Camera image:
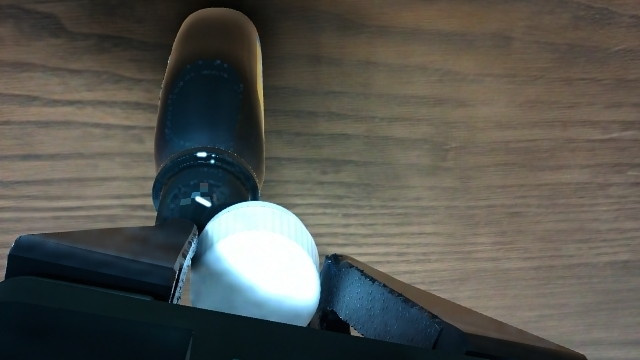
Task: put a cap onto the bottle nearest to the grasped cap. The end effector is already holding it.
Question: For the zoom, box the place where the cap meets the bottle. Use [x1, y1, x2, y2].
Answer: [70, 50, 380, 360]
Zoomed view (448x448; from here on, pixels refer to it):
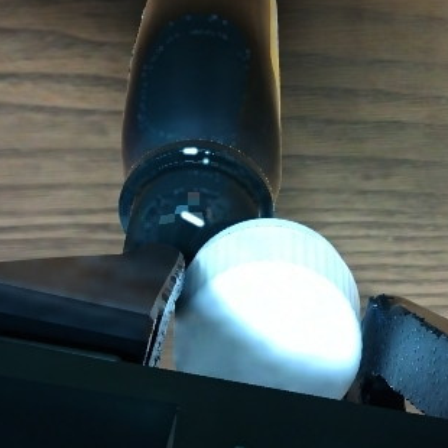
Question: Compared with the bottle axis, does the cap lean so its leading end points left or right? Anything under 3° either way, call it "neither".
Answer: neither
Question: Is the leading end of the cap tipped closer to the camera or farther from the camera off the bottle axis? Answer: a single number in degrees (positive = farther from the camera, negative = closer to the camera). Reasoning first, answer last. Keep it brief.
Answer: Leading end at [267, 295]
20 mm back along its center line: [268, 349]
If it were straight, that would be at [267, 375]
The difference has a component of 23.5 px closer to the camera
At about 4.83 px/mm, that's 23.5 / 4.83 = 4.9 mm
Its tail end leans asin(4.9 / 20) = 14° that way, so its leading end points farther from the camera
Answer: 14
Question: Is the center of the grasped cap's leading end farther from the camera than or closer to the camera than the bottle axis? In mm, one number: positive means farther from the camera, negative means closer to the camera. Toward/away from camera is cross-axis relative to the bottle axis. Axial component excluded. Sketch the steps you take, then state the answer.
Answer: Leading end at [267, 295], bottle at [191, 261]
Gap along the axis ≈ 7.9 mm
Pushed straight on, it lands at [268, 267]
Its miss has a component of 2.9 px farther from the camera
Scale that way ≈ 4.48 px/mm
Offset = 2.9 / 4.48 = 0.6 mm
Answer: 0.6
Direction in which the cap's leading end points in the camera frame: [-0.09, -0.32, 0.94]
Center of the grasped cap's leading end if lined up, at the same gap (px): [188, 288]
